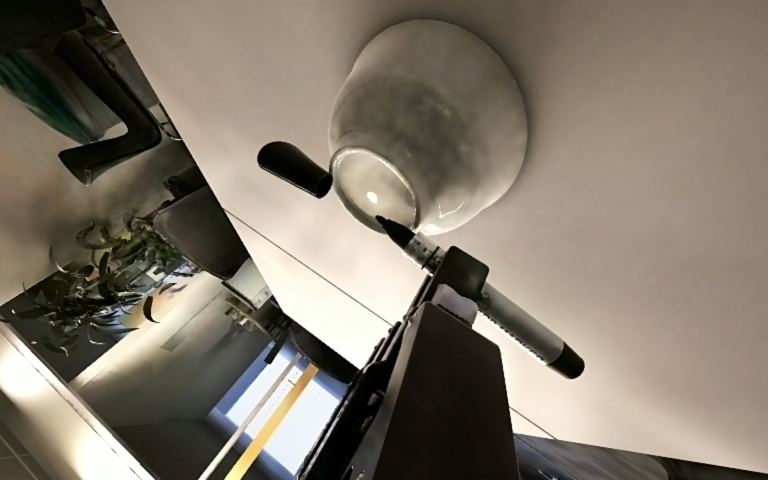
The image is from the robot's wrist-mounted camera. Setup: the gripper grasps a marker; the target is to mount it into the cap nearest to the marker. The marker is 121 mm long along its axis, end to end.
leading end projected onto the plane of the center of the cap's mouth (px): (326, 188)
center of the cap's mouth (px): (324, 186)
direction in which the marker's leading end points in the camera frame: [-0.78, -0.61, 0.16]
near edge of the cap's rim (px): (318, 183)

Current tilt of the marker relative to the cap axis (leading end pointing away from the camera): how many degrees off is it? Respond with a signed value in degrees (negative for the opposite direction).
-2

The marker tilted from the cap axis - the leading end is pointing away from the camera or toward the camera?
toward
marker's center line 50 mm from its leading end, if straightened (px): (458, 263)

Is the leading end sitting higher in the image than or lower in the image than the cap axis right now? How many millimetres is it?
lower, 0.3 mm
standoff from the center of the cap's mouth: 33.2 mm

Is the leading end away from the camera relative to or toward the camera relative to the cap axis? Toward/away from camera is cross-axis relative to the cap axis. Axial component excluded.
away
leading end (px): (375, 215)
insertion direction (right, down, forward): [-0.85, -0.50, 0.20]
